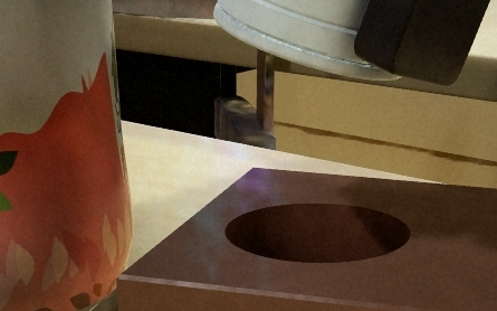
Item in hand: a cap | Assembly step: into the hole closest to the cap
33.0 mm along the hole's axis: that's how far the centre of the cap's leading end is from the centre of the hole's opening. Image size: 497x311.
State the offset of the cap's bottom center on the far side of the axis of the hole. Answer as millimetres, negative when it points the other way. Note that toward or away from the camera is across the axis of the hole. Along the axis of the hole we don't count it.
-6
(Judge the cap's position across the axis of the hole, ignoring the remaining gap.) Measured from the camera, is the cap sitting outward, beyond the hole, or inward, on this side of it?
Inward
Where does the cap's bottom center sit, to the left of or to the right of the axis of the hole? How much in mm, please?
2 mm left
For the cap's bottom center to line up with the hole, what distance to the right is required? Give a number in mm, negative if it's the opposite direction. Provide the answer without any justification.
2
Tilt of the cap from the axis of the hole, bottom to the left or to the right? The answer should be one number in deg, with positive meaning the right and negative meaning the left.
-15
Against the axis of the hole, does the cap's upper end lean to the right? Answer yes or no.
Yes
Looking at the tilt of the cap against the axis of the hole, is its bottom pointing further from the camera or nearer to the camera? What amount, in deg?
4 deg further
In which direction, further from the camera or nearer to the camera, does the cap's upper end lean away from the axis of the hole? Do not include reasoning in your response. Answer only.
Nearer
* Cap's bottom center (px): [310, 45]
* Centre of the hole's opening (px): [318, 230]
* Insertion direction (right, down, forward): [-0.02, 0.93, 0.36]
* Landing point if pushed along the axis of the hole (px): [309, 241]
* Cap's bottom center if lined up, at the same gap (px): [320, 40]
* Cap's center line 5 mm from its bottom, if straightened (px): [310, 12]
